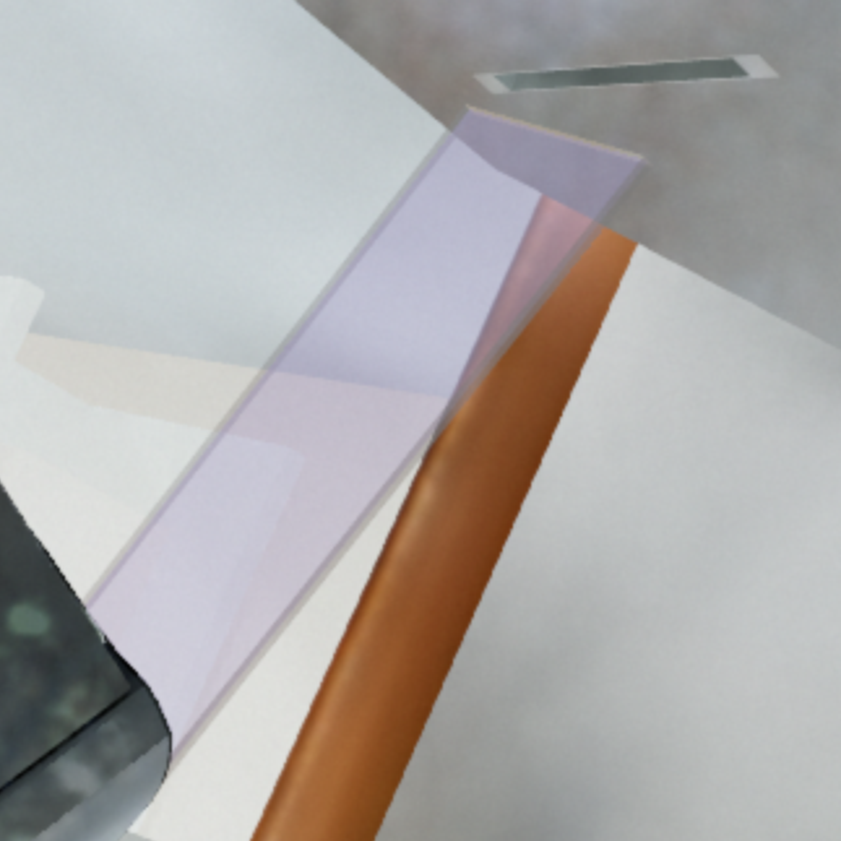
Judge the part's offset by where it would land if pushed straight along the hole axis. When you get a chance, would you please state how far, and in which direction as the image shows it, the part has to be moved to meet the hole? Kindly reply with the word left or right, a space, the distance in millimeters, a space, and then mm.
right 2.9 mm
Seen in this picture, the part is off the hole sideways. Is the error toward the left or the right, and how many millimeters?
Toward the left, 2.9 mm
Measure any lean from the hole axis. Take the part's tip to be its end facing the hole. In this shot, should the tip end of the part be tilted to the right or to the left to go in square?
It should be tilted to the left.
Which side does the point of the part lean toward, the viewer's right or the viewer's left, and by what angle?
The viewer's right, 14°
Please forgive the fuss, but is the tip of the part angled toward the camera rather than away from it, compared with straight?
Yes
